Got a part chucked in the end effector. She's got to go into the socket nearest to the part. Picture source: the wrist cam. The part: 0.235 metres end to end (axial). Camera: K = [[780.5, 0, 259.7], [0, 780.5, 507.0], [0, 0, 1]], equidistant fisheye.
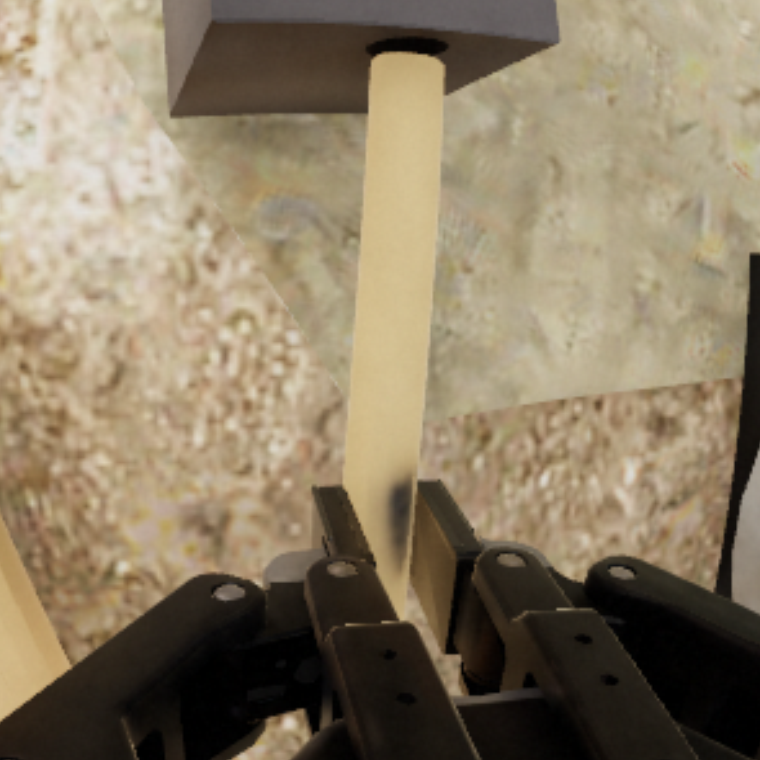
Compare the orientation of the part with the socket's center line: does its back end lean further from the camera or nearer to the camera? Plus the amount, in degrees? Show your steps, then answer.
If it were straight, the part would be seen about 75° from end-on
It's seen about 80° from end-on
Its back end leans 80 - 75 = 5° further from the camera, so its leading end points nearer to the camera
Answer: 5° further
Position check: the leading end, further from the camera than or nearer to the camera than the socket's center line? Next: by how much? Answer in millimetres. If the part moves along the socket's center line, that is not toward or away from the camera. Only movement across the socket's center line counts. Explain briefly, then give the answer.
Leading end at [407, 57], socket at [406, 48]
Gap along the axis ≈ 0.8 mm
Pushed straight in, it lands at [407, 53]
Its miss has a component of 5.1 px further from the camera
Scale that way ≈ 1.38 px/mm
Offset = 5.1 / 1.38 = 3.7 mm
Answer: 3.7 mm further
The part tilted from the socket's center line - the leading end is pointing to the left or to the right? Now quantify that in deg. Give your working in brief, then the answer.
Leading end at [407, 57]
50 mm back along its center line: [403, 309]
If it were straight, that would be at [423, 312]
The difference has a component of 20.9 px to the left
At about 5.14 px/mm, that's 20.9 / 5.14 = 4.1 mm
Its back end leans asin(4.1 / 50) = 5° that way, so its leading end points to the right
Answer: 5° right
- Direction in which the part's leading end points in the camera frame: [-0.01, -0.92, -0.39]
